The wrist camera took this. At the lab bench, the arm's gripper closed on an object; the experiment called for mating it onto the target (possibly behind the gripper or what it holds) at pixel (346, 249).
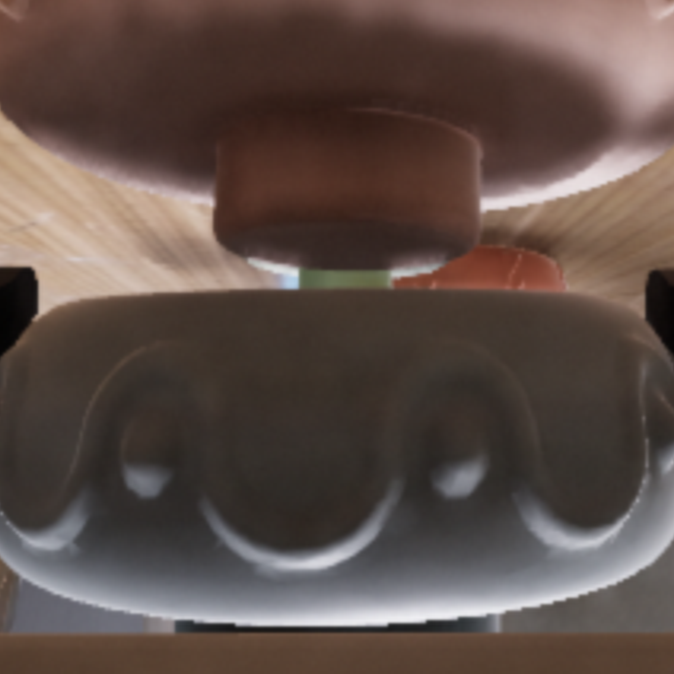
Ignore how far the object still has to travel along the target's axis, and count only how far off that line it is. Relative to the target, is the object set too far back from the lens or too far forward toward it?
Too far back from the lens, 5 mm.
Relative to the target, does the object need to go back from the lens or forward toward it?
Forward toward the lens, 5 mm.
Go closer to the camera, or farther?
Closer.
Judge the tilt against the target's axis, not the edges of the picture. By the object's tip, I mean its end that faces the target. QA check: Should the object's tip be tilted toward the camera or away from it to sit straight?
The tip should be tilted 5.3° away from the camera.
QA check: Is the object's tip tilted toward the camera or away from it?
The tip is tilted 5.3° toward the camera.
